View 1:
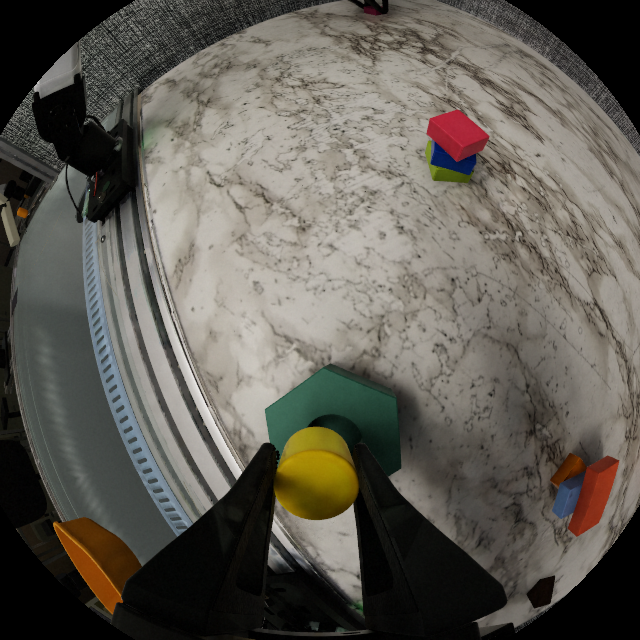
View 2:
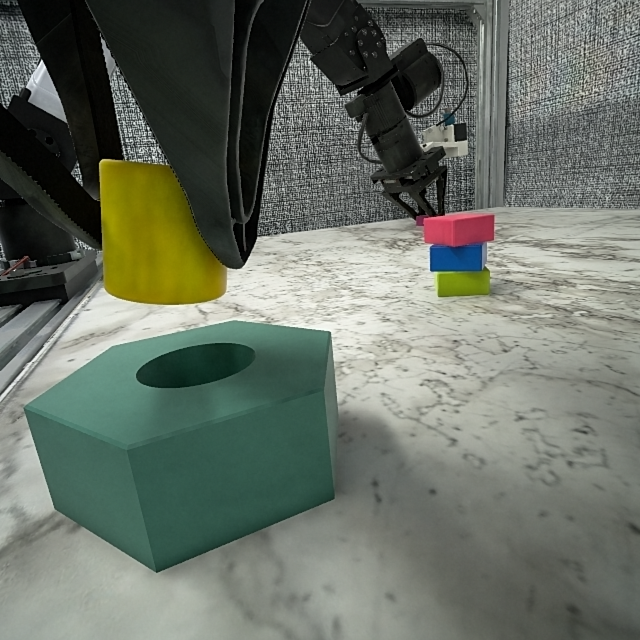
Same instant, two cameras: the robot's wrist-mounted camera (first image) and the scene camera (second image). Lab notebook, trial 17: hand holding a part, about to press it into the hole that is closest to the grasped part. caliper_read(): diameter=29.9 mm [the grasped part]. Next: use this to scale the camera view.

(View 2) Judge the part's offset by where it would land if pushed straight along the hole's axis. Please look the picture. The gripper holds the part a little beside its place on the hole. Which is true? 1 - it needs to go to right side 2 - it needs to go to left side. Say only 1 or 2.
1
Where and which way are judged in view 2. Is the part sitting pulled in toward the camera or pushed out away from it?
Pushed out away from the camera, 3 mm.
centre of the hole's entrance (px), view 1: (332, 442)
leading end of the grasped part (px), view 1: (316, 456)
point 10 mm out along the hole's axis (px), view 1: (329, 449)
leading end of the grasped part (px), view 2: (167, 290)
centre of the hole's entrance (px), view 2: (197, 362)
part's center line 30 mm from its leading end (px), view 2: (168, 169)
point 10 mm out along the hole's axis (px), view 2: (191, 327)
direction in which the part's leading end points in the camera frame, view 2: [-0.10, 0.95, 0.28]
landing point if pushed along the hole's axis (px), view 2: (181, 362)
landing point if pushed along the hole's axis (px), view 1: (323, 441)
